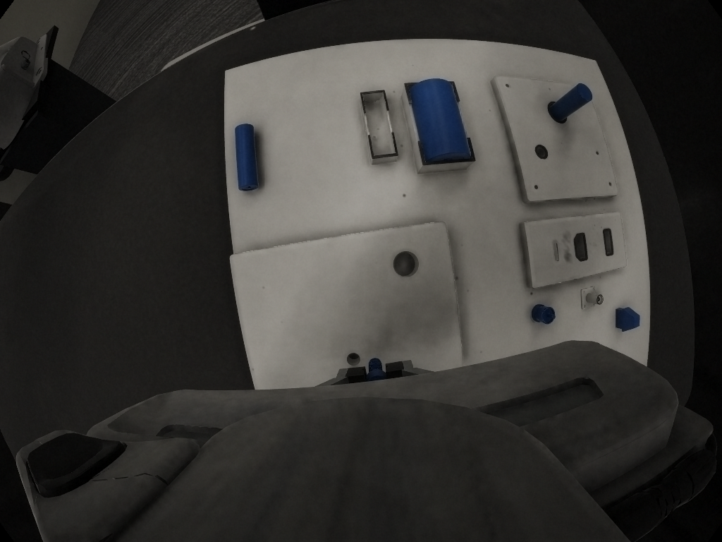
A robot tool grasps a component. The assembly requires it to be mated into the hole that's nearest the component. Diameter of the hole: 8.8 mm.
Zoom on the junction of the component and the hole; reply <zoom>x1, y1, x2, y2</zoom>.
<zoom>320, 310, 420, 410</zoom>
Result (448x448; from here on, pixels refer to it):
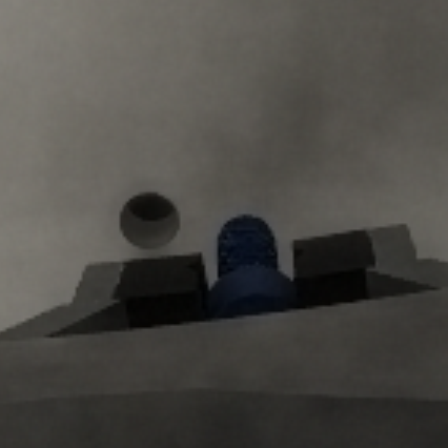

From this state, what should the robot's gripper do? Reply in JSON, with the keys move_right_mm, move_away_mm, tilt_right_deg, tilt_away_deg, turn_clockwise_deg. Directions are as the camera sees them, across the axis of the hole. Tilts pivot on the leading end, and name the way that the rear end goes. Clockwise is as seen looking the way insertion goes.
{"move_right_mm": -13.9, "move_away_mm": 1.5, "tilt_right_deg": 0, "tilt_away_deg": -6, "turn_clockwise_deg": 0}

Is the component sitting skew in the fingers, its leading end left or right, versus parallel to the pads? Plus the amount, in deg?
left, 3°
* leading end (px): (245, 241)
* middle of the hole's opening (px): (149, 221)
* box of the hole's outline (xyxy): [120, 194, 178, 249]
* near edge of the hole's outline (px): (148, 193)
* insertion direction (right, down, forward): [0.00, -0.02, 1.00]
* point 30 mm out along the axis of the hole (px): (144, 292)
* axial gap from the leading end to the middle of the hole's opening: 14.8 mm
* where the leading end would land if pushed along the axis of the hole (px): (241, 209)
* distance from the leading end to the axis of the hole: 14.0 mm
